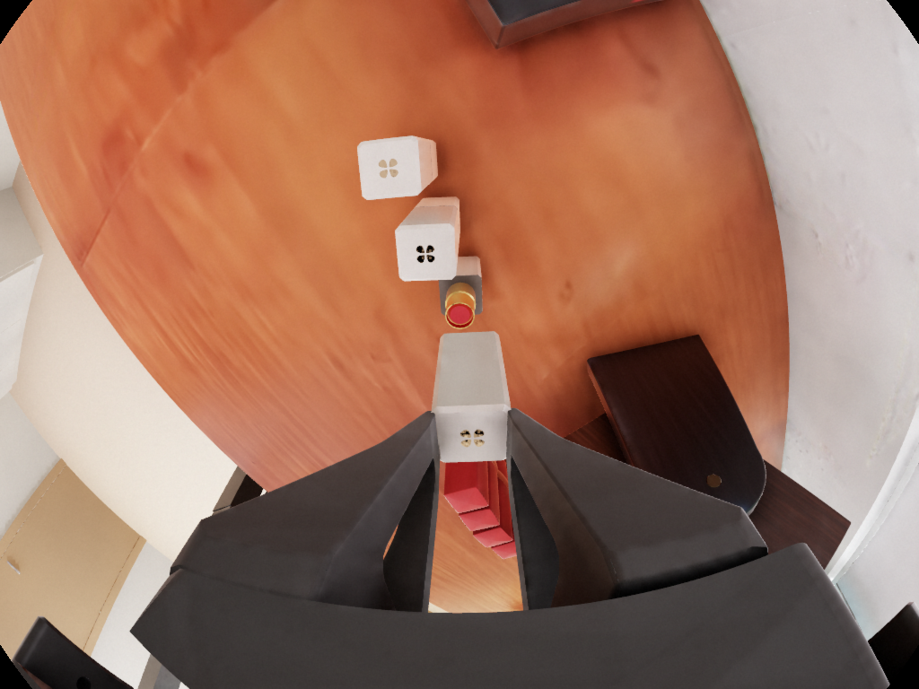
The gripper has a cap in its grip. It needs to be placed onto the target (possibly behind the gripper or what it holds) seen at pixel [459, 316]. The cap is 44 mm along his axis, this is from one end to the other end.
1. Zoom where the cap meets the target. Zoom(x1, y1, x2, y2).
zoom(410, 290, 580, 460)
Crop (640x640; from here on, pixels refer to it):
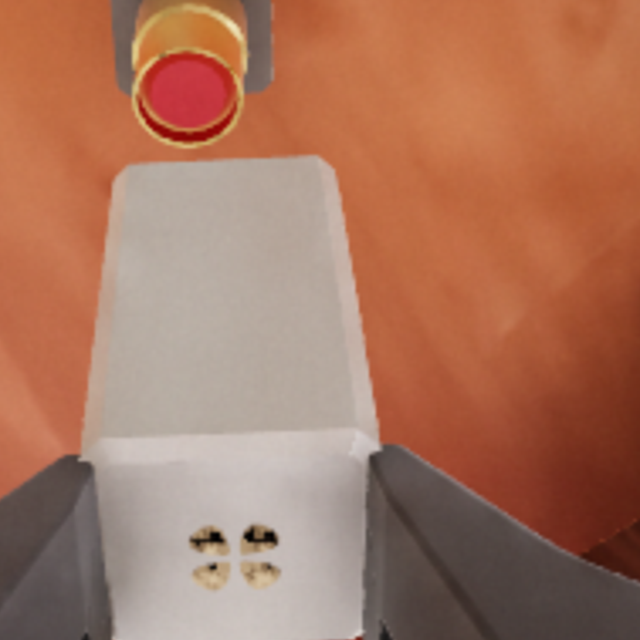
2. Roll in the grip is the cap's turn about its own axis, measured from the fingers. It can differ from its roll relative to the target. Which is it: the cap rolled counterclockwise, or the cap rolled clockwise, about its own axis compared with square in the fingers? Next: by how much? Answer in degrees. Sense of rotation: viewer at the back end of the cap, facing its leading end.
counterclockwise, 0.5°
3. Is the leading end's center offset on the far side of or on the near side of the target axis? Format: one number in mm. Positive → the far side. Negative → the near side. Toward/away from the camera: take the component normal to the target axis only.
2
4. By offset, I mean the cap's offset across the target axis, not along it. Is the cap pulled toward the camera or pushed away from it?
pushed
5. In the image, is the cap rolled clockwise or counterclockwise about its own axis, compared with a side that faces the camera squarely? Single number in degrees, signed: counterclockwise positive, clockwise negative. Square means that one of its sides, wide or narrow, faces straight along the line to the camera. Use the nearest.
1.3
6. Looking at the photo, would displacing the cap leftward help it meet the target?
Yes
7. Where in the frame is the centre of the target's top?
[187, 98]
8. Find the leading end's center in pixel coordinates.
[228, 255]
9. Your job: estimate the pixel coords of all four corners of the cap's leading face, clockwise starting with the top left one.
[111, 165], [335, 154], [336, 339], [129, 348]
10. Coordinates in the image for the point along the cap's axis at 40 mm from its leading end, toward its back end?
[234, 523]
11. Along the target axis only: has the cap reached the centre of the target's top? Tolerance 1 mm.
no
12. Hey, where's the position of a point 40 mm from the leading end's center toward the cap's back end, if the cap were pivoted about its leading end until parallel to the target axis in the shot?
[230, 530]
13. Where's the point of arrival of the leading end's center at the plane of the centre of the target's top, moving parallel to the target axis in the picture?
[226, 113]
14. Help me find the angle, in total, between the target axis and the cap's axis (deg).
1.0°
